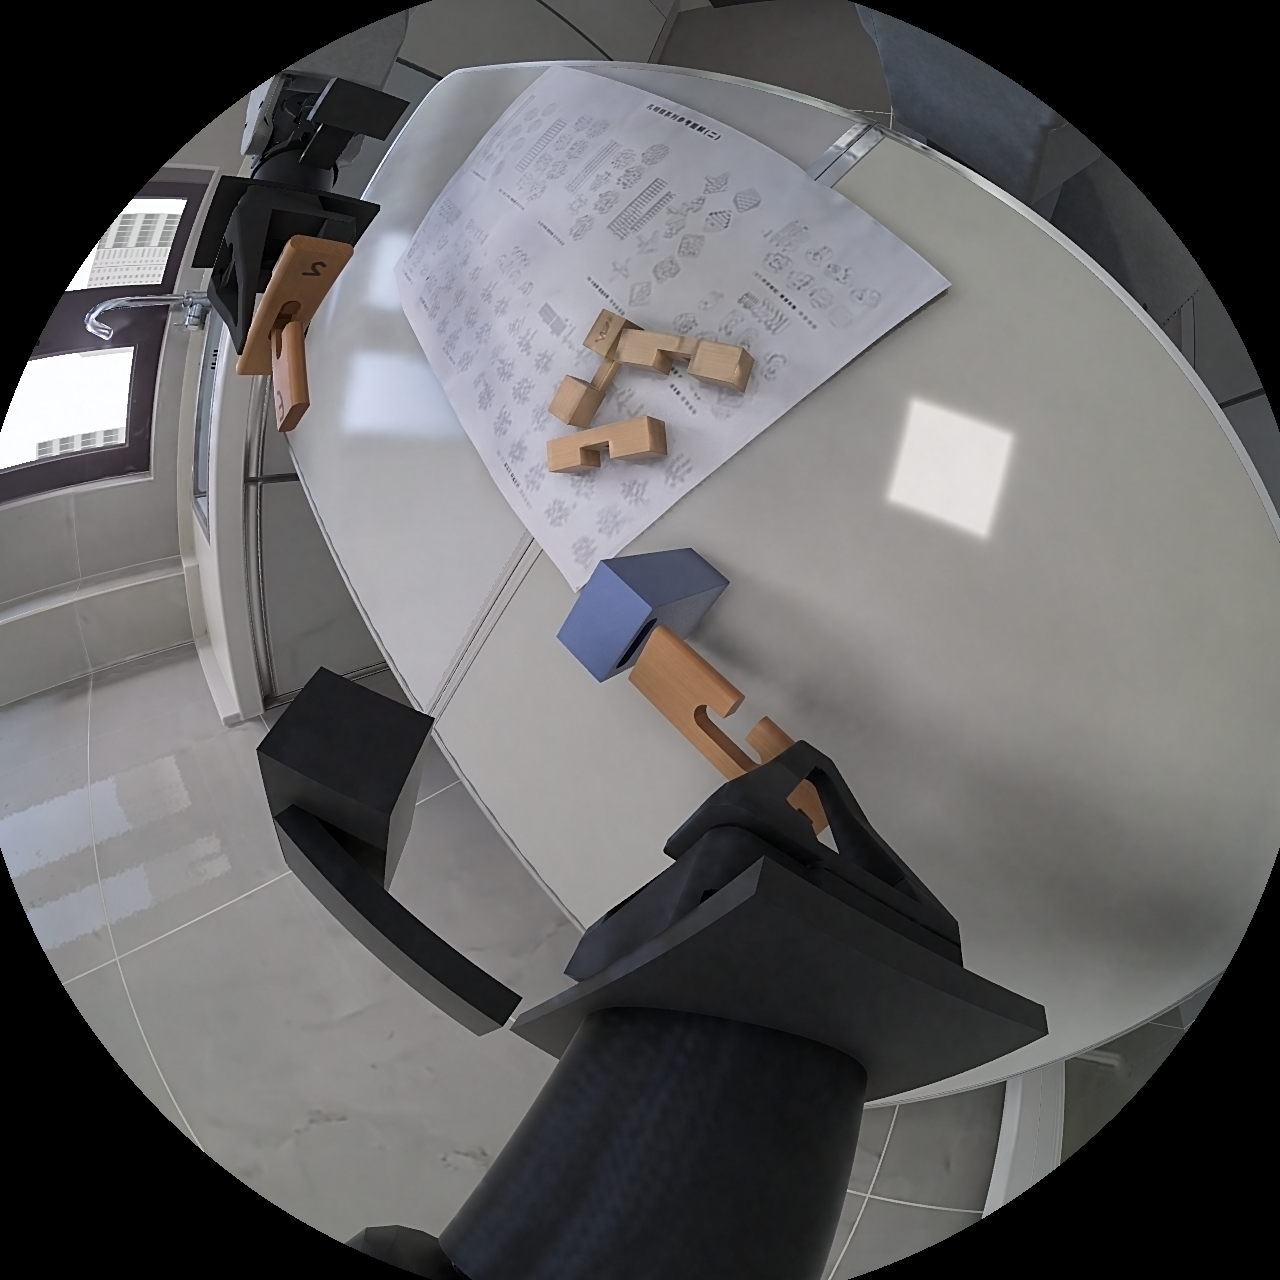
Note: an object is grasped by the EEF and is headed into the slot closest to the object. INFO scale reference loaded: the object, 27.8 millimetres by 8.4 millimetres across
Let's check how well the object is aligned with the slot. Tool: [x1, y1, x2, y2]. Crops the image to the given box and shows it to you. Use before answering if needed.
[560, 570, 860, 870]
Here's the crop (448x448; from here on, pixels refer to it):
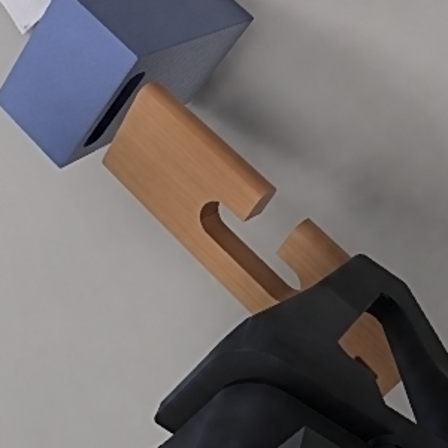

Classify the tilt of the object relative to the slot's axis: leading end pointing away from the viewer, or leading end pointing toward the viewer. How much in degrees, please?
13 deg away

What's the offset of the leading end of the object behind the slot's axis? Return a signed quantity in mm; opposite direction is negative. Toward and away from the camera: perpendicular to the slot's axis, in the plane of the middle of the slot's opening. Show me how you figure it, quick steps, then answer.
Leading end at [130, 124], slot at [113, 110]
Gap along the axis ≈ 7.9 mm
Pushed straight in, it lands at [109, 103]
Its miss has a component of 7.9 px toward the viewer
Scale that way ≈ 0.96 px/mm
Offset = 7.9 / 0.96 = 8.2 mm
=> -8.2

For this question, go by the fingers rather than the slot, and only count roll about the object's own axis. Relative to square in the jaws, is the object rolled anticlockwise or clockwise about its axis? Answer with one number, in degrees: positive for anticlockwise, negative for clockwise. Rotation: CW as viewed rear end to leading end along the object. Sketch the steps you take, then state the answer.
Across its leading end, its midline runs from [108, 164] to [153, 81]
Square in the fingers, that would run from [108, 164] to [154, 81]
So it's rolled about 1° anticlockwise
=> 1

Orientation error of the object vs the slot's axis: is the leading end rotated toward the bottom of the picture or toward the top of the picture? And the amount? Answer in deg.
1 deg down

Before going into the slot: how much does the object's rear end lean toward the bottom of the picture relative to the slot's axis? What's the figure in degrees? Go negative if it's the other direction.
-1

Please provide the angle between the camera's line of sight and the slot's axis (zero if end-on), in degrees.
75

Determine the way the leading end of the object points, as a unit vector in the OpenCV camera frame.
[-0.64, -0.61, 0.46]

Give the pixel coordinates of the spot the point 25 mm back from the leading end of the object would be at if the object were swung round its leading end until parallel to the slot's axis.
[199, 191]
